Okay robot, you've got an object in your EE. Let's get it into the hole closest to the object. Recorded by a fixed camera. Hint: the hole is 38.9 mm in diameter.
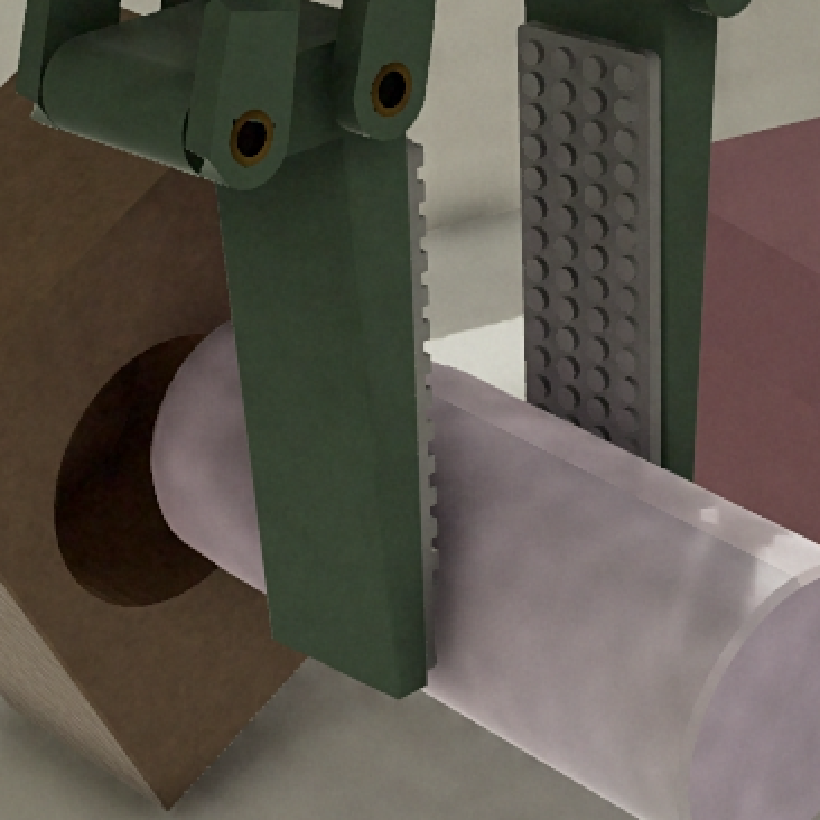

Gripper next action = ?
Move the object 11 mm down in the image and 6 mm toward the camera. Then guide it straight in.
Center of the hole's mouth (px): [169, 472]
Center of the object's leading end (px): [241, 420]
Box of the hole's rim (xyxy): [53, 334, 278, 606]
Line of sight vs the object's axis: 49°
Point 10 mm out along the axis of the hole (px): [217, 498]
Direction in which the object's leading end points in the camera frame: [-0.67, -0.37, 0.65]
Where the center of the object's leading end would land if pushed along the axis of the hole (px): [233, 416]
